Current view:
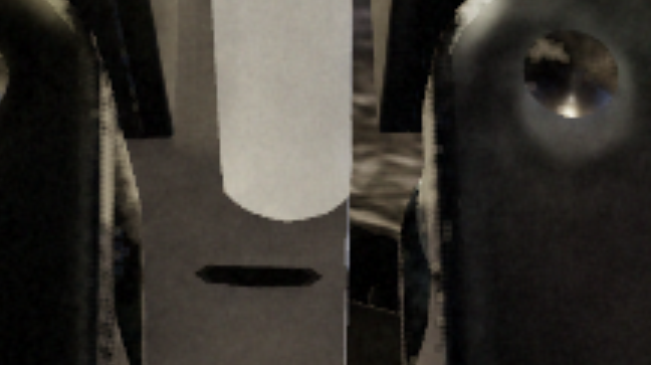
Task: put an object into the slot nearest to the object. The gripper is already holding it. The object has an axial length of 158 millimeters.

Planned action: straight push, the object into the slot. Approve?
Not yet. Tilt the object's rear end 8° closer to the camera, pivoting on its leading end. Shift the object 4 mm left and 3 mm farther from the camera. Then push it straight in.
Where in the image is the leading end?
(289, 214)
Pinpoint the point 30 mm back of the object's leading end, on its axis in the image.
(275, 57)
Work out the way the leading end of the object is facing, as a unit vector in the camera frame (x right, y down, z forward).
[0.06, 0.52, 0.85]
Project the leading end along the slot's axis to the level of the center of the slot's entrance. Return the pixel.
(297, 296)
